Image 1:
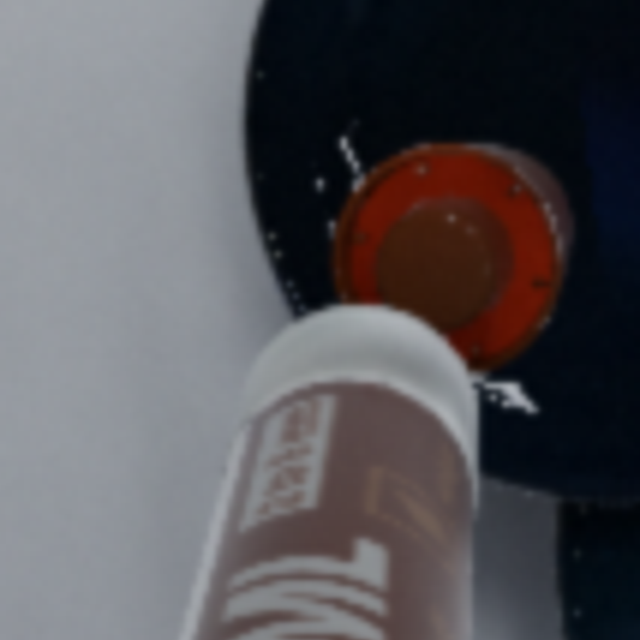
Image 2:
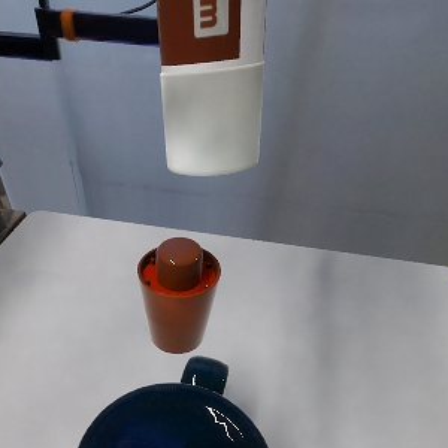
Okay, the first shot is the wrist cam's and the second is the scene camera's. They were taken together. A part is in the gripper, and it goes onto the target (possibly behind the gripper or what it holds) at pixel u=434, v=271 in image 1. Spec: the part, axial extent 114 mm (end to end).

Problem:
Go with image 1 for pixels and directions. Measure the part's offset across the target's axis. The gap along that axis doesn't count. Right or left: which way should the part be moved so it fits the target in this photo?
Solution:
right
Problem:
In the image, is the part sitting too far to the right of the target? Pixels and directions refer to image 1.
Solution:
No
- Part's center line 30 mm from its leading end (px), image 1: (337, 572)
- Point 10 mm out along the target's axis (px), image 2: (180, 207)
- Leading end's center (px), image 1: (360, 417)
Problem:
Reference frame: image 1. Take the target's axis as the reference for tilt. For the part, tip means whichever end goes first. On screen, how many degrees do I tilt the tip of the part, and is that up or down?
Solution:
8°, down
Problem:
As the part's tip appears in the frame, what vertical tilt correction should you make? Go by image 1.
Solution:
Tip tilted down
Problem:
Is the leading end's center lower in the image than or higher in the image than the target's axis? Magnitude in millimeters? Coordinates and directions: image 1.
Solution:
Lower, 8.9 mm
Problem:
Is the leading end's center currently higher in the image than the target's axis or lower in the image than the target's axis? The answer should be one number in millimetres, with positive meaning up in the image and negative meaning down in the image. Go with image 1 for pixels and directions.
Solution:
-8.9
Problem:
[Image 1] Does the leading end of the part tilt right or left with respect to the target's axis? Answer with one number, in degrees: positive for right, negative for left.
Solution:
-9
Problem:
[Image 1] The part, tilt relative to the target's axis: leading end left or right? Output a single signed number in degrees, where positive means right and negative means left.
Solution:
-9
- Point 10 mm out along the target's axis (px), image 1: (410, 289)
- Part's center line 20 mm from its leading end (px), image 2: (211, 37)
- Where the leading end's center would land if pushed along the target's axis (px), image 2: (206, 230)
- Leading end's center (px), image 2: (212, 163)
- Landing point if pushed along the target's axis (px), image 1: (399, 382)
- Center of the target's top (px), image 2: (179, 248)
